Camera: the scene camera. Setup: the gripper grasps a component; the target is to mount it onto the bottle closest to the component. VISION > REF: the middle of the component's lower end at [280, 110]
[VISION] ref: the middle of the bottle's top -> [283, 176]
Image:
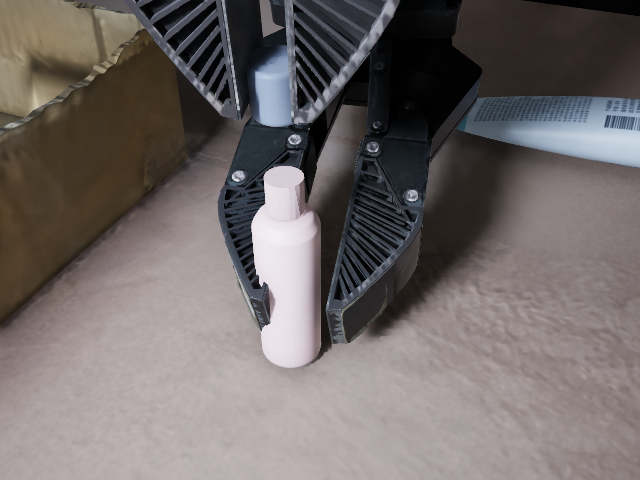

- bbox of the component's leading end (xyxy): [250, 94, 309, 128]
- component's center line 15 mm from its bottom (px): [274, 59]
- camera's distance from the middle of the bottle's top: 18.1 cm
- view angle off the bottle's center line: 57.5°
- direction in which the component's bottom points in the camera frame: [0.04, 0.69, 0.73]
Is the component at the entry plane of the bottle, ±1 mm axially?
no
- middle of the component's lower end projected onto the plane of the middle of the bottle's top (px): [283, 181]
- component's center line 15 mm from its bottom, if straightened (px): [277, 54]
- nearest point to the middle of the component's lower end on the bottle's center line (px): [281, 106]
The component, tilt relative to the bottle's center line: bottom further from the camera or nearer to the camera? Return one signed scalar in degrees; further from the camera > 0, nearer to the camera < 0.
8.3
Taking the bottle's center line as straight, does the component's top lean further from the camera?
no
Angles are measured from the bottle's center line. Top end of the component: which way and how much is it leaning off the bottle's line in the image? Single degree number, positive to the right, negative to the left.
-2.7°
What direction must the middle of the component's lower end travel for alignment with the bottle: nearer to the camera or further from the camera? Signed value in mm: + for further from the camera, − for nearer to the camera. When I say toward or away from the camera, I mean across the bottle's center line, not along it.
2.5
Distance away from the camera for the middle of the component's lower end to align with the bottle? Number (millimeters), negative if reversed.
2.5
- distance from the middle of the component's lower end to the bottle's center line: 2.5 mm
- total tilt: 8.7°
